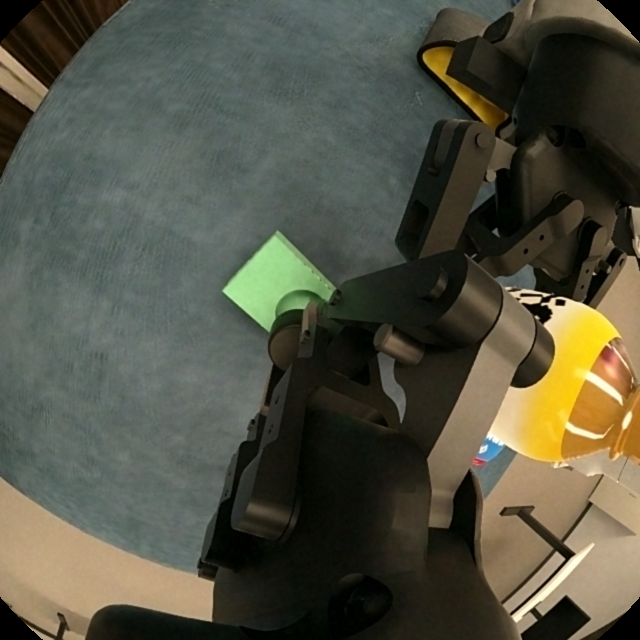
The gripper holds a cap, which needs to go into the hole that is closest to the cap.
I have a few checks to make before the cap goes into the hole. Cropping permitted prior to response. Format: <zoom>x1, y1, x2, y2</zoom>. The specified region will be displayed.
<zoom>240, 270, 340, 370</zoom>
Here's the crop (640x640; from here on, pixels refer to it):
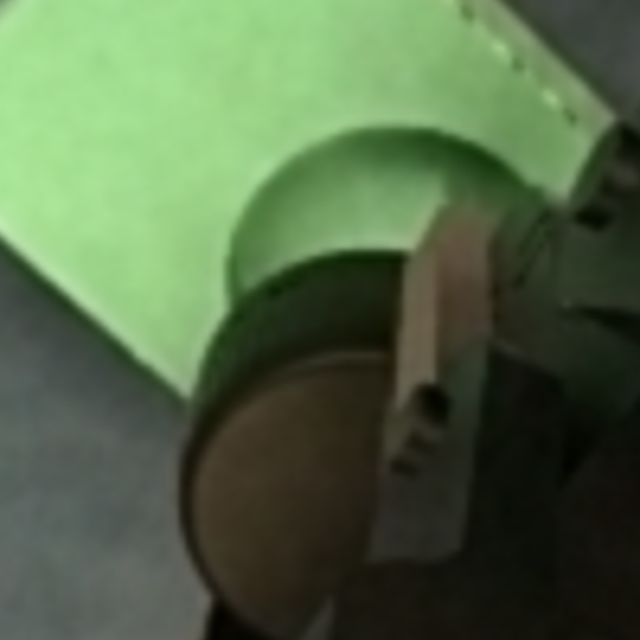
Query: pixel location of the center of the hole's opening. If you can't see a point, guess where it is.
(394, 285)
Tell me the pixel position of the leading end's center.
(372, 410)
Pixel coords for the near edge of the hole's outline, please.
(393, 124)
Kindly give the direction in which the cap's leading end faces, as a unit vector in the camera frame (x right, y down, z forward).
[-0.05, -0.43, 0.90]
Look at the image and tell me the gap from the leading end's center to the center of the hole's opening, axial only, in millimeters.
20.9
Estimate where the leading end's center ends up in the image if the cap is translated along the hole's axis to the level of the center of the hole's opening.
(372, 301)
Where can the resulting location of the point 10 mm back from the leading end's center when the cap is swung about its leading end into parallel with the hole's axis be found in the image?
(372, 472)
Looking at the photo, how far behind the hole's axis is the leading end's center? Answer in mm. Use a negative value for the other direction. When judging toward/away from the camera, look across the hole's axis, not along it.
+1.6
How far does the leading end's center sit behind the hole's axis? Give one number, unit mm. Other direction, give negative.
+1.6
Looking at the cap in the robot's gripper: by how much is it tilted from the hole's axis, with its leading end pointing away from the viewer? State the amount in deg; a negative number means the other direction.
-0.2
